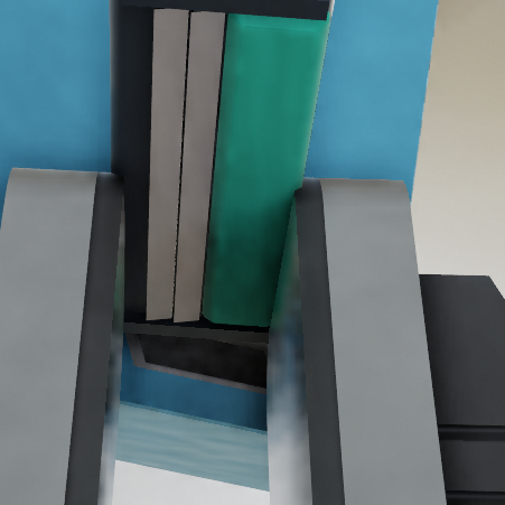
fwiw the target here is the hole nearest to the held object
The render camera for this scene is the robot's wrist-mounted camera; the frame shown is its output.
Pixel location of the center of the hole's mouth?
[230, 334]
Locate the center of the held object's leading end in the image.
[196, 308]
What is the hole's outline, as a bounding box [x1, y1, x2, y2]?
[138, 279, 319, 396]
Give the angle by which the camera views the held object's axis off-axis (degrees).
27
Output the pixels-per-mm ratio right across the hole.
13.8
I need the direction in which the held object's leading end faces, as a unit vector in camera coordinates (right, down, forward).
[-0.05, 0.55, 0.83]
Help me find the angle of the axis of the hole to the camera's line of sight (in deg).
17
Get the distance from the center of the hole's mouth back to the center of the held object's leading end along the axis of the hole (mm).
5
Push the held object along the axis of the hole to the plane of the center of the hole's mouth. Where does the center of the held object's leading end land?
[184, 325]
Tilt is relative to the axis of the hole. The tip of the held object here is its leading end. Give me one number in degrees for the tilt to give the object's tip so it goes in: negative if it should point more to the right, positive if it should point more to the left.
+7°
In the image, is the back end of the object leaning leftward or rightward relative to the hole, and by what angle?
Leftward, 7°
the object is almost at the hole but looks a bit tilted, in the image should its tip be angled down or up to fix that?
its tip should be angled up.
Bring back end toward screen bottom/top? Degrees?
Toward screen bottom, 13°
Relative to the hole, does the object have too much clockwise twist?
No.
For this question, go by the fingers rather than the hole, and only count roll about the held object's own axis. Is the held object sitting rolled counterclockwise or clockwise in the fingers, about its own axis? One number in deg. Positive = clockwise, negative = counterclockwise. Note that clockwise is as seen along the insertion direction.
3
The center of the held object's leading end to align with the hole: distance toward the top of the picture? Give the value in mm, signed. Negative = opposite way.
-1
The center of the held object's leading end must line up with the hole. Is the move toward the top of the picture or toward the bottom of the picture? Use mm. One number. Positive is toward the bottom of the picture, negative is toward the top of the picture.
1
